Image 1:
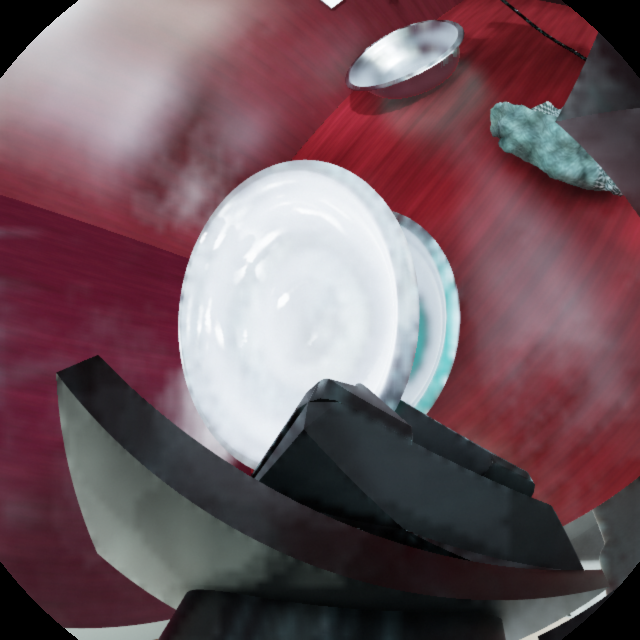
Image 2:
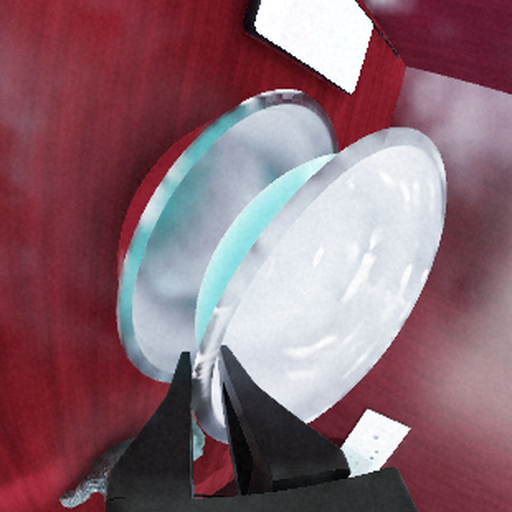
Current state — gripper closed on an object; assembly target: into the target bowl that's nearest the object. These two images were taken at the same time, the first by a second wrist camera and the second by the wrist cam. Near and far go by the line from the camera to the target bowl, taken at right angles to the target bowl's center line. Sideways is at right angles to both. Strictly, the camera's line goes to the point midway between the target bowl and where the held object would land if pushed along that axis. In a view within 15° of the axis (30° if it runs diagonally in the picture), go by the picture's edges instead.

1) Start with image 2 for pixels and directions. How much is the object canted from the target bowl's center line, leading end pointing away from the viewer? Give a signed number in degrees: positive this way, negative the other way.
12
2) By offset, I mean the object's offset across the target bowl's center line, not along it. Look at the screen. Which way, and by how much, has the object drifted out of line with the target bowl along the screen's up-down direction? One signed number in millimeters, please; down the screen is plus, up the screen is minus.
-1.9 mm
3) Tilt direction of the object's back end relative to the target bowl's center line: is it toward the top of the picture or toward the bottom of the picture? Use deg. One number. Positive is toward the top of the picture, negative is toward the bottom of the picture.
-5
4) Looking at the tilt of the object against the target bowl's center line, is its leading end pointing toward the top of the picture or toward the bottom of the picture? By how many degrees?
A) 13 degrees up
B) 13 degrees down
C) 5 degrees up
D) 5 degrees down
C
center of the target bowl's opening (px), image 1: [327, 324]
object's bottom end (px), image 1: [304, 319]
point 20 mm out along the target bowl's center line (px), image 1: [307, 318]
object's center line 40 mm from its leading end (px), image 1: [259, 315]
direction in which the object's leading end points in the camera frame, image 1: [0.58, 0.05, 0.82]
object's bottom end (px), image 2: [288, 265]
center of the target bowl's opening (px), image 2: [257, 252]
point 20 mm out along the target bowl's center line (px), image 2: [285, 267]
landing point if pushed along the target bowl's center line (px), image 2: [258, 249]
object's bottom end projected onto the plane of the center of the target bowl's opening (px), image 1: [325, 325]
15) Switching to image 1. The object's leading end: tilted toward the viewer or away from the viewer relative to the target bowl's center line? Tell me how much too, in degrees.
away, 10 degrees
